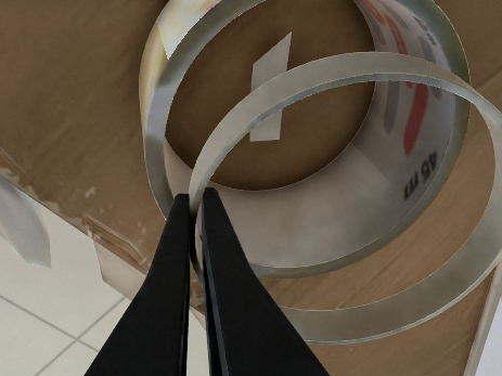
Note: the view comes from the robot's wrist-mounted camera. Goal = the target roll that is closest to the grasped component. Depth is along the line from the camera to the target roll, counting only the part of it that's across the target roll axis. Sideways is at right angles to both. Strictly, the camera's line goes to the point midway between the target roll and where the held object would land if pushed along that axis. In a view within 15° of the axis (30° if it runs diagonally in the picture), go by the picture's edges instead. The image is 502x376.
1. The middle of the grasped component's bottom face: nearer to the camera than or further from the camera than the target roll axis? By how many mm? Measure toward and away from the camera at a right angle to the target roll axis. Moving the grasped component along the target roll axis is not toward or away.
further, 16.7 mm

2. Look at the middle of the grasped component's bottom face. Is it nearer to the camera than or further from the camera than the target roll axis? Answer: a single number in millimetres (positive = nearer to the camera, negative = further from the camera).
-16.7

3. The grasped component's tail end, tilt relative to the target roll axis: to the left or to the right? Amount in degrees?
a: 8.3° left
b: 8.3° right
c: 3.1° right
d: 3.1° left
a
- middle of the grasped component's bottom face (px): (343, 206)
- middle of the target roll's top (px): (313, 147)
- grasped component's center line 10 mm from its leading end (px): (353, 228)
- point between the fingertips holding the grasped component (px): (195, 205)
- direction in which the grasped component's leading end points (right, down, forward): [-0.05, -0.58, 0.82]
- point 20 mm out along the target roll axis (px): (341, 181)
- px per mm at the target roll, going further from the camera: 3.2
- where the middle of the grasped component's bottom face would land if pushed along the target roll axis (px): (334, 194)
